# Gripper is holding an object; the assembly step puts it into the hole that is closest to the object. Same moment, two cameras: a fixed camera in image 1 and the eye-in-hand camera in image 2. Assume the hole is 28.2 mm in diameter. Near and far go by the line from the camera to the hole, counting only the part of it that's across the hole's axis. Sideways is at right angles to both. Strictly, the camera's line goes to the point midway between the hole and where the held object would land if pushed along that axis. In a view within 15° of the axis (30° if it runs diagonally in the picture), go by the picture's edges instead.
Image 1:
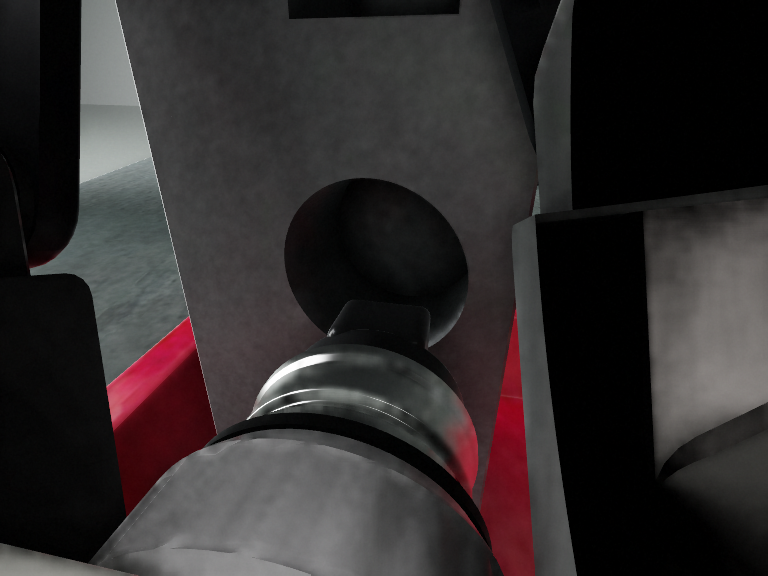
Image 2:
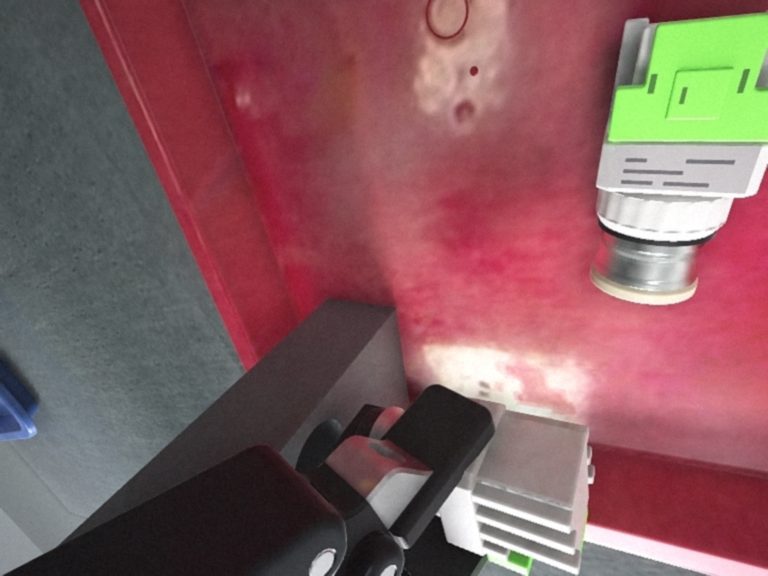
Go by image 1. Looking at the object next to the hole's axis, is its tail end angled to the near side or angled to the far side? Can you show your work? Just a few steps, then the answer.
If it were straight, the object would be seen about 41° from end-on
It's seen about 35° from end-on
Its tail end leans 41 - 35 = 6° to the near side, so its leading end points to the far side
Answer: Near side
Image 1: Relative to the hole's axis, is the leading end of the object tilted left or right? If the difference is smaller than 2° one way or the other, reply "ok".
Left
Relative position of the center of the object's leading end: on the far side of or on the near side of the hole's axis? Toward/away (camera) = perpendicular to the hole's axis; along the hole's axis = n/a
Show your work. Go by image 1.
Image 1: leading end at (386, 368), hole at (370, 275)
Image 2: leading end at (352, 434), hole at (320, 462)
Let g be the gap along the axis, d the offset away from image 1's camera, and s the offset to the right in image 1
s ≈ 8.8 mm
In image 1 it looks 8.7 mm out along the axis: 0.52 g + 0.85 d - 0.12 s = 8.7
In image 2 it looks 6.9 mm out along the axis: 0.87 g + 0.41 d - 0.27 s = 6.9
Solving: g = 7.4 mm, d = 7.0 mm
Answer: Far side
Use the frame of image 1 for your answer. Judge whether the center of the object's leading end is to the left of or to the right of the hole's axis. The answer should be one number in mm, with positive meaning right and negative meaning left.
8.8
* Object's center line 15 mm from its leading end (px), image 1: (360, 447)
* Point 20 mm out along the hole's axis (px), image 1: (309, 352)
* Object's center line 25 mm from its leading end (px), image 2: (417, 453)
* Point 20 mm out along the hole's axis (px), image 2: (373, 481)
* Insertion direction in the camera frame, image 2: [-0.89, -0.11, 0.45]
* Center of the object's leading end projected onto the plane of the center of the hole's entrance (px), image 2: (334, 429)
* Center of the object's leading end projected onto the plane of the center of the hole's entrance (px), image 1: (400, 340)
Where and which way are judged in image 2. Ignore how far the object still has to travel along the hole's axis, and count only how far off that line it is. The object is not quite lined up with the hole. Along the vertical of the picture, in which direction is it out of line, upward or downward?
Upward
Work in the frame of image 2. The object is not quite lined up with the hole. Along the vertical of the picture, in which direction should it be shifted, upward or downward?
Downward
